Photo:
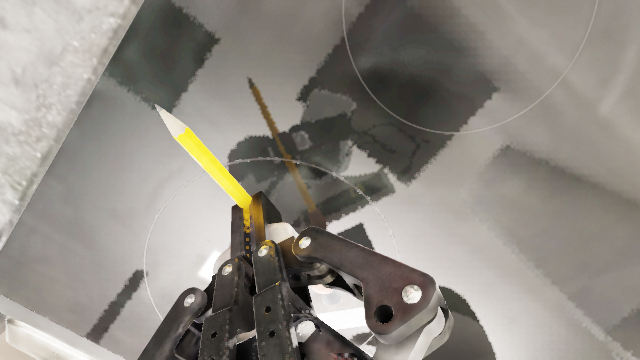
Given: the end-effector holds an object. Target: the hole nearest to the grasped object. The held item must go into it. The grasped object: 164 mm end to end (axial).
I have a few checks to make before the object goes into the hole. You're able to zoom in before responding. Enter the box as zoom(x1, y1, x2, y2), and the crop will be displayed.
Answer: zoom(280, 230, 380, 330)
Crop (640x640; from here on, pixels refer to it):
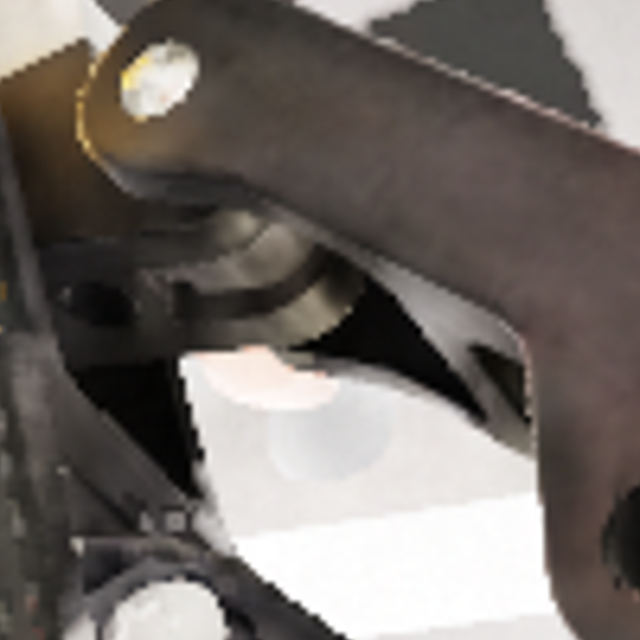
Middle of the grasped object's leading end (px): [304, 388]
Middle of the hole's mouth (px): [329, 422]
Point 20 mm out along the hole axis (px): [257, 361]
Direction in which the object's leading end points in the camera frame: [0.43, 0.64, 0.64]
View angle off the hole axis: 28°

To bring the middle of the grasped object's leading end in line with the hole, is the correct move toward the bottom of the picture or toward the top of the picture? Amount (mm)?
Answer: Down, 2.3 mm

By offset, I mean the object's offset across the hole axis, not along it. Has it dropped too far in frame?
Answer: No
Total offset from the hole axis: 2.4 mm
